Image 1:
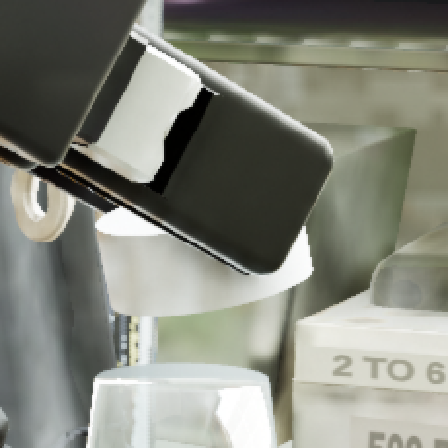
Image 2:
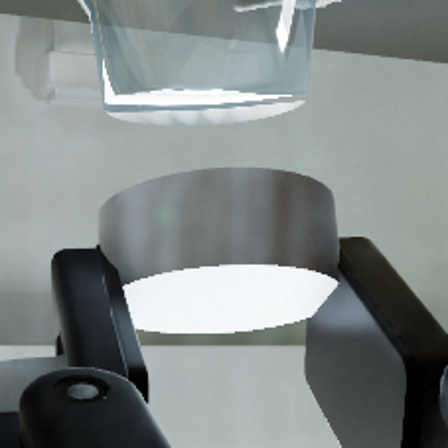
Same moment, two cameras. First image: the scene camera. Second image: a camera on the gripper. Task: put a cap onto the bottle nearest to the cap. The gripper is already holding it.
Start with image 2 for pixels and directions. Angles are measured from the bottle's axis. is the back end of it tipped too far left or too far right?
right
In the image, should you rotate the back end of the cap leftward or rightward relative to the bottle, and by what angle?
Leftward, 2°
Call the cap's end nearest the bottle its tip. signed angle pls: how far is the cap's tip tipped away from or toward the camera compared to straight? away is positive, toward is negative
+11°
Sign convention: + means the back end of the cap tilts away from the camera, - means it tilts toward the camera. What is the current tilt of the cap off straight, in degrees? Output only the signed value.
-11
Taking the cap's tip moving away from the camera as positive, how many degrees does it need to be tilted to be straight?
-11°
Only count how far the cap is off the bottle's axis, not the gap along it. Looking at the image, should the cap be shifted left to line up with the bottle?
Yes
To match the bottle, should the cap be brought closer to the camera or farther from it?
Closer
